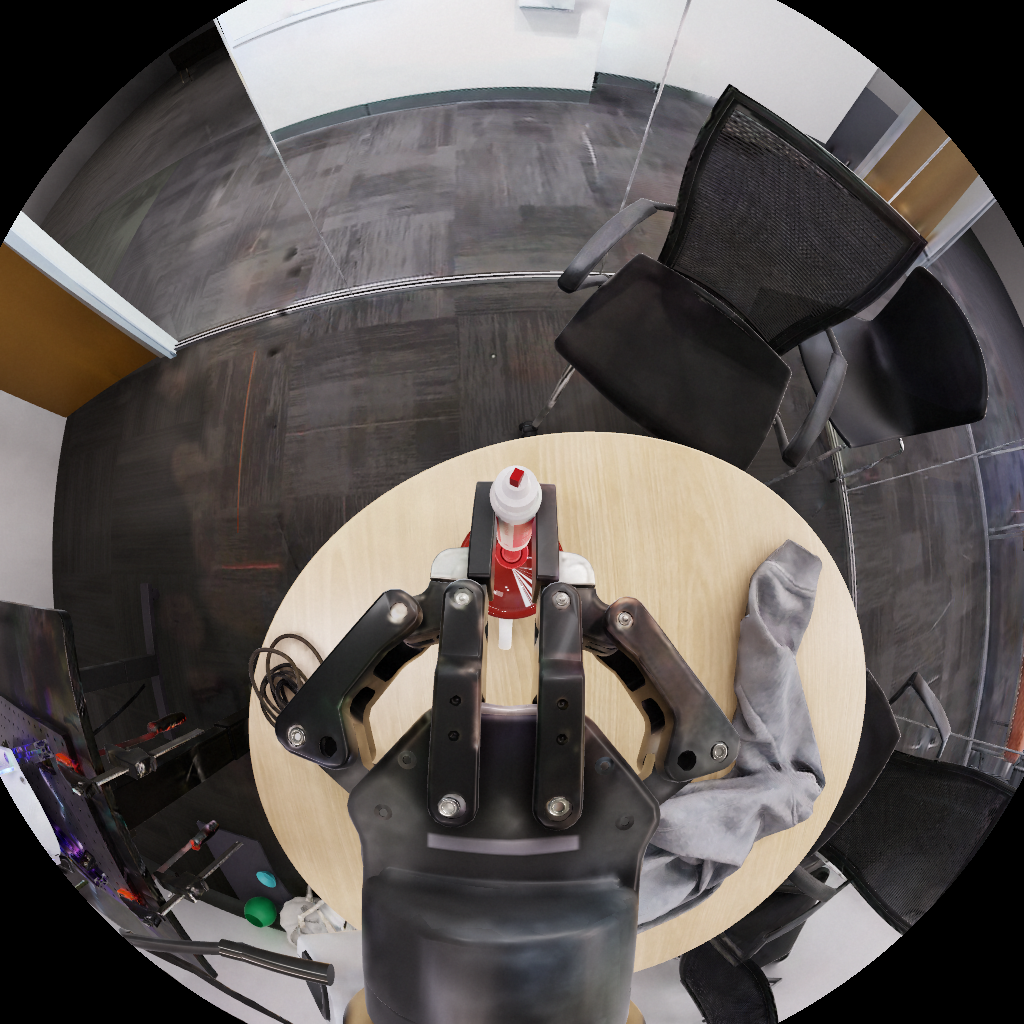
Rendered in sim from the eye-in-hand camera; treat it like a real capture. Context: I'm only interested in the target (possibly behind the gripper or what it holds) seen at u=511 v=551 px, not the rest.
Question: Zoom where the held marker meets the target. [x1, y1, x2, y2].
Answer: [460, 480, 560, 580]
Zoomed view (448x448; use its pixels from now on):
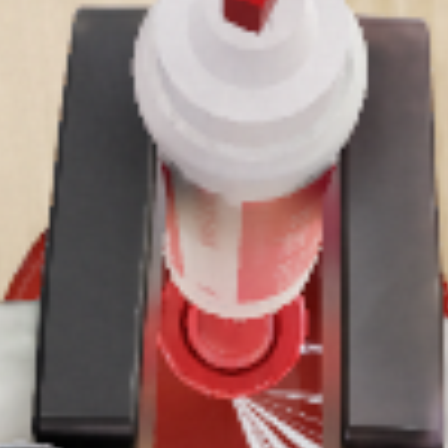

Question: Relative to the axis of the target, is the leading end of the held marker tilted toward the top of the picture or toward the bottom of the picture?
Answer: down

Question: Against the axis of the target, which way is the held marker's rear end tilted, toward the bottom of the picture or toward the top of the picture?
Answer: up

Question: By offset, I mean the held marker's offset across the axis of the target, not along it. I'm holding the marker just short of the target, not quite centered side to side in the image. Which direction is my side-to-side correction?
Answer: Leftward.

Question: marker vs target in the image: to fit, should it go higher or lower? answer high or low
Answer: low

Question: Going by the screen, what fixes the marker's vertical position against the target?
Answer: Bring it lower

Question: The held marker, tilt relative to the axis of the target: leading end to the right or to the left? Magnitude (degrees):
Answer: right, 1°

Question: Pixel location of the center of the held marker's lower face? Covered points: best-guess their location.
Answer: [240, 245]

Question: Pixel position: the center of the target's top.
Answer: [232, 321]

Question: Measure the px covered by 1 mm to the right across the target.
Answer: 8.2

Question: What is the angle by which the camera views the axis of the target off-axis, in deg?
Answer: 2°

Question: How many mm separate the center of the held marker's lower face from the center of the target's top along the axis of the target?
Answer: Can't tell exactly when looking along the axis: about 0 to 10 mm. A side view would help.

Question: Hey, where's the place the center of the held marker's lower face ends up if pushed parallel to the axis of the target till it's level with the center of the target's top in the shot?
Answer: [239, 246]
